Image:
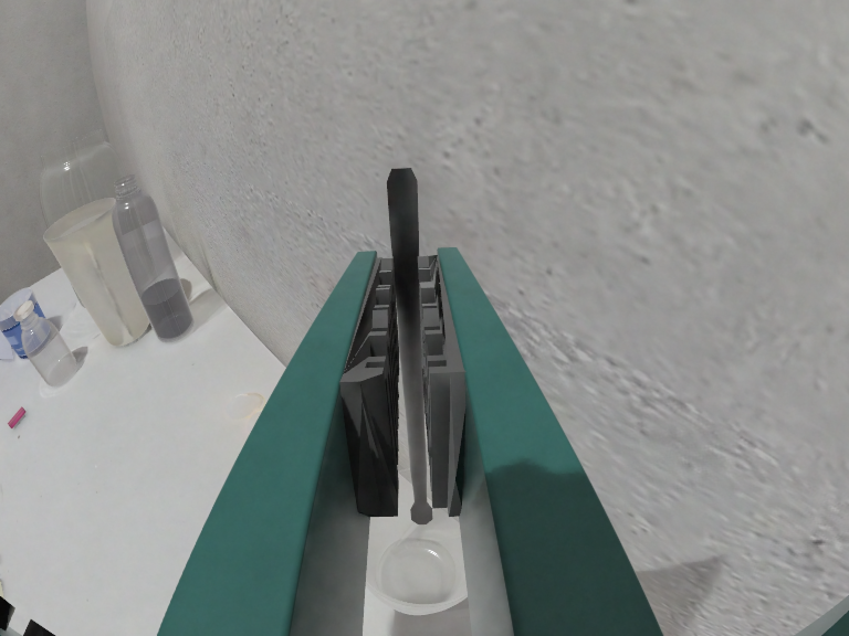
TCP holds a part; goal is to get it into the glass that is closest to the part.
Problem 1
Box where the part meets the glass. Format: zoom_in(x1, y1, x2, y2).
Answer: zoom_in(240, 366, 510, 636)
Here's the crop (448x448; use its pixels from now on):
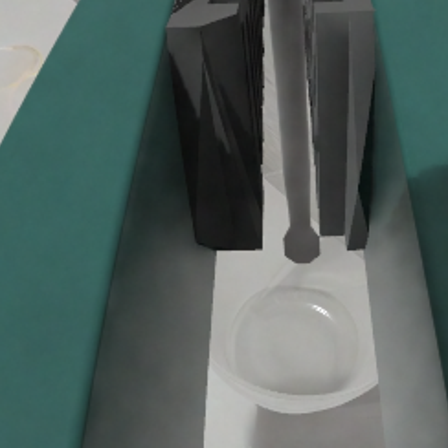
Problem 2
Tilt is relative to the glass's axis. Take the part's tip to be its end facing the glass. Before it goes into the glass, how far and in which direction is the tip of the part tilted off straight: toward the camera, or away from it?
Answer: 7° toward the camera
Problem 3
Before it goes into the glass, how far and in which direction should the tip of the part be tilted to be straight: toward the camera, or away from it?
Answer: 7° away from the camera
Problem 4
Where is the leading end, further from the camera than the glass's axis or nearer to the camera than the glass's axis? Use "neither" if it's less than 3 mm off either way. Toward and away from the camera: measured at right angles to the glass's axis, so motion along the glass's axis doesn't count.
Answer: neither
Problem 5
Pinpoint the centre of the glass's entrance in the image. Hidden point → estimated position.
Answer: (305, 277)
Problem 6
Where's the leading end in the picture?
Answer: (303, 262)
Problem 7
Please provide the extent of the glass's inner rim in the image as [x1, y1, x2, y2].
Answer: [181, 173, 428, 394]
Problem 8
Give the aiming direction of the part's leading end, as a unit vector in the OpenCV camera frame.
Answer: [0.03, 0.84, 0.54]
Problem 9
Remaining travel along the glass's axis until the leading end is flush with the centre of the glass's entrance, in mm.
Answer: 13 mm
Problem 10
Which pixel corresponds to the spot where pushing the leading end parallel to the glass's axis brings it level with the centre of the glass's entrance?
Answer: (301, 277)
